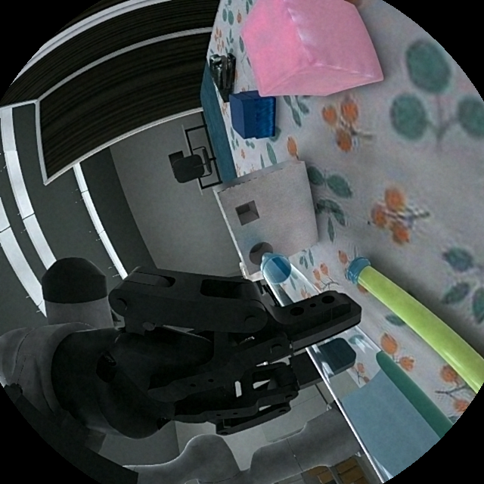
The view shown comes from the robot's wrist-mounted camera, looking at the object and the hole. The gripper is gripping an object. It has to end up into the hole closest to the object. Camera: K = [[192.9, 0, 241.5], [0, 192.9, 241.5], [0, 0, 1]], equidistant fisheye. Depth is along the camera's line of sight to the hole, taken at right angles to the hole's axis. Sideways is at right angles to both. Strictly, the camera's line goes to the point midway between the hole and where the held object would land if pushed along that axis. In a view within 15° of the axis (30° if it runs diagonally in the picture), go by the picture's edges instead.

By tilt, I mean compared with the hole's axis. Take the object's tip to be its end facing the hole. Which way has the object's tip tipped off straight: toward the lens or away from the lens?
Away from the lens, by 14.7°.

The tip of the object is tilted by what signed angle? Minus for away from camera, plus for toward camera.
-14.7°

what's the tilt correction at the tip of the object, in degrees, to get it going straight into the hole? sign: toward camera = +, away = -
+14.7°

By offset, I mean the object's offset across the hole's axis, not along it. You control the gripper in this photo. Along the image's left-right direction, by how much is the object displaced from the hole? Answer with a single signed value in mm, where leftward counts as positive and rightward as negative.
-2.7 mm

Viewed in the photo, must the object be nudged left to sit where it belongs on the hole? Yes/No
Yes

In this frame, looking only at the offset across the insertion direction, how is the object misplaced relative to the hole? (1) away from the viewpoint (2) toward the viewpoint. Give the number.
1
